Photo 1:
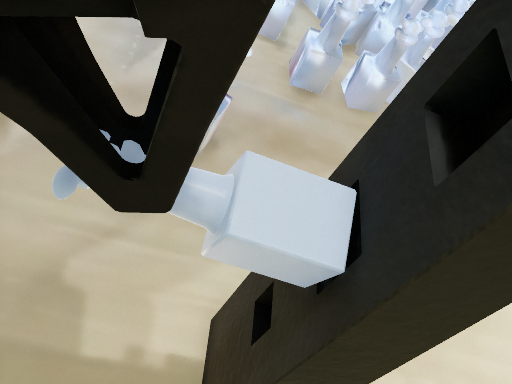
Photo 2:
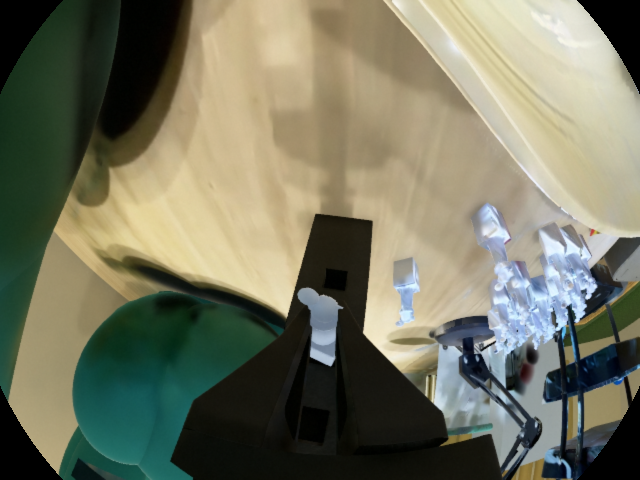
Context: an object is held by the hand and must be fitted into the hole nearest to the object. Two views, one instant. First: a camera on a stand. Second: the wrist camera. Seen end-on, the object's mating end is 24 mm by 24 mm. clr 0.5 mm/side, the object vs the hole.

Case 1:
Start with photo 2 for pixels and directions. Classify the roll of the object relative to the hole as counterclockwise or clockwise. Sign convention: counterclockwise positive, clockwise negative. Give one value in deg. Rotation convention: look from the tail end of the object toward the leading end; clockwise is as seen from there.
-15.7
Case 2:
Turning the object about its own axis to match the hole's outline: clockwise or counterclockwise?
counterclockwise
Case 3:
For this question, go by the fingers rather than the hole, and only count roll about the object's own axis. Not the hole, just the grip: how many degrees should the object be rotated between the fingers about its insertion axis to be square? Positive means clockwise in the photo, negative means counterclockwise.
-22.9°
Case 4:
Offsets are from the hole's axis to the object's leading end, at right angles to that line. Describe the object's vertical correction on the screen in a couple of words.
Move it down
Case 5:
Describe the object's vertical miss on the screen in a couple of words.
Too far up
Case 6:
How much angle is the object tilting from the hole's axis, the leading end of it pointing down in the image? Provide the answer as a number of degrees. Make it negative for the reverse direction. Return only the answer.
-1.0
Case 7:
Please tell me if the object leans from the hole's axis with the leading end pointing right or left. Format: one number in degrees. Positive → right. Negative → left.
-1.2
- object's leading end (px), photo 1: (331, 240)
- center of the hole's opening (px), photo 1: (337, 237)
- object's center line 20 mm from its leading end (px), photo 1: (266, 219)
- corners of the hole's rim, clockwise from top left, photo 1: (358, 177), (361, 254), (316, 295), (317, 223)
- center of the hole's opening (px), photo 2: (322, 347)
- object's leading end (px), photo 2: (322, 344)
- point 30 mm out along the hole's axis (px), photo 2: (321, 335)
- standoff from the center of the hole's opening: 1 mm
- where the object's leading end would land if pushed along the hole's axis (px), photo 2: (322, 344)
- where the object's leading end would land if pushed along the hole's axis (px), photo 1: (333, 241)
